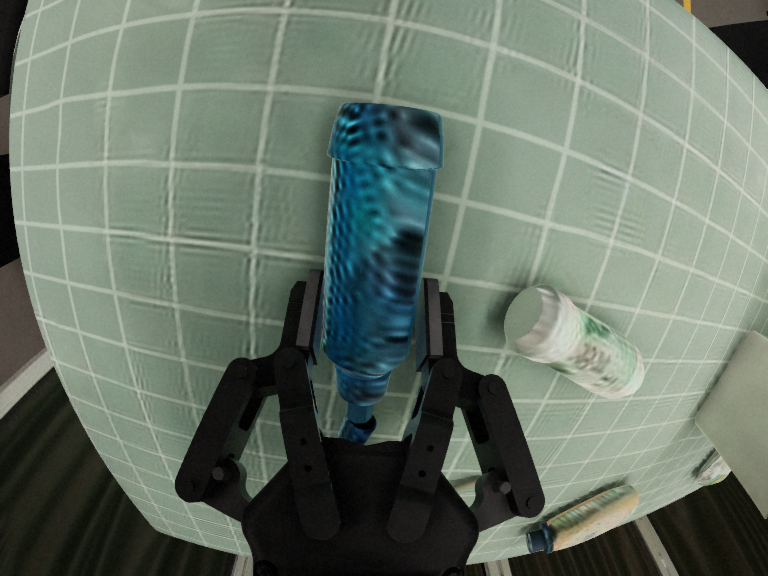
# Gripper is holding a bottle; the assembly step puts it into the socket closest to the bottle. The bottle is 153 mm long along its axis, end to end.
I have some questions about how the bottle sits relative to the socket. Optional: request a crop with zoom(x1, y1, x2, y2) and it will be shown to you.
zoom(330, 350, 430, 450)
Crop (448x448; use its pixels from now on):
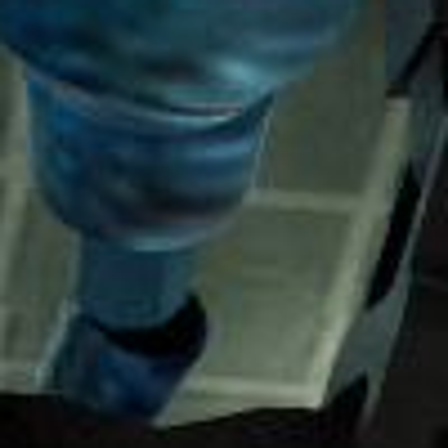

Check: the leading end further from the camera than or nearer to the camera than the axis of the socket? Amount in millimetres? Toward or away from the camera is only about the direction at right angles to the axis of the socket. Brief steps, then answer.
Leading end at [129, 287], socket at [143, 307]
Gap along the axis ≈ 3.1 mm
Pushed straight in, it lands at [121, 302]
Its miss has a component of 5.6 px nearer to the camera
Scale that way ≈ 5.3 px/mm
Offset = 5.6 / 5.3 = 1.1 mm
Answer: Nearer, 1.1 mm

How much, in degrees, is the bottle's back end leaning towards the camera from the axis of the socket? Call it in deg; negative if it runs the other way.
9

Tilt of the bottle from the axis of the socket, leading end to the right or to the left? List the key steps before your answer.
Leading end at [129, 287]
30 mm back along its center line: [146, 116]
If it were straight, that would be at [216, 115]
The difference has a component of 61.8 px to the left
At about 8.84 px/mm, that's 61.8 / 8.84 = 7.0 mm
Its back end leans asin(7.0 / 30) = 13° that way, so its leading end points to the right
Answer: Right

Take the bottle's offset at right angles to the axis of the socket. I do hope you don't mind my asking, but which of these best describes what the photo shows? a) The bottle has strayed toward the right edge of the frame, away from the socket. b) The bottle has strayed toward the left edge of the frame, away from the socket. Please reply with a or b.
b

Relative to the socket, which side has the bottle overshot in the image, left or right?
Left
